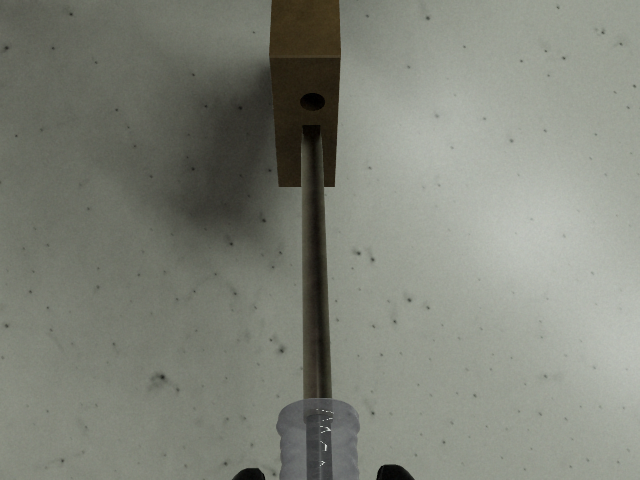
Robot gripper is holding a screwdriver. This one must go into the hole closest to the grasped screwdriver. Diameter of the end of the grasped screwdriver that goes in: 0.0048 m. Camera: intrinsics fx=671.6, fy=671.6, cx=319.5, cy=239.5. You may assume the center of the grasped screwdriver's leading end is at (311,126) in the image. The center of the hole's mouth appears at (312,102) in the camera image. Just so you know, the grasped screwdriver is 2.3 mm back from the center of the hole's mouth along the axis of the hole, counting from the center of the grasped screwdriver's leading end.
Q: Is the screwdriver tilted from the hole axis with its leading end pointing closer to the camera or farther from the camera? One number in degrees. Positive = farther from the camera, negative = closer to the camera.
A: +7

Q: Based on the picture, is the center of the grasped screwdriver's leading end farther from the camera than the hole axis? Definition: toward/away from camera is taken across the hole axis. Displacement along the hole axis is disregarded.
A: Yes

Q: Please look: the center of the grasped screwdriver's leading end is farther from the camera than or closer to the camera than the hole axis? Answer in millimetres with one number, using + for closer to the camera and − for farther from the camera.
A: -5.3

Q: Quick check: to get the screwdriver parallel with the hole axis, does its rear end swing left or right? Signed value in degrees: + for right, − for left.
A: -1

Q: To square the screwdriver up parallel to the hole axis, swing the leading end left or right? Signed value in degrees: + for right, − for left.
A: +1

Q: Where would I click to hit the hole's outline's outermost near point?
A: (312,92)

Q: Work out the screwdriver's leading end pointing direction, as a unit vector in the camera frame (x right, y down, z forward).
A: [-0.02, -0.77, 0.64]

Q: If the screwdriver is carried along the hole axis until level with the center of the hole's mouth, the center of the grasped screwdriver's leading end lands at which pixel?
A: (311,118)
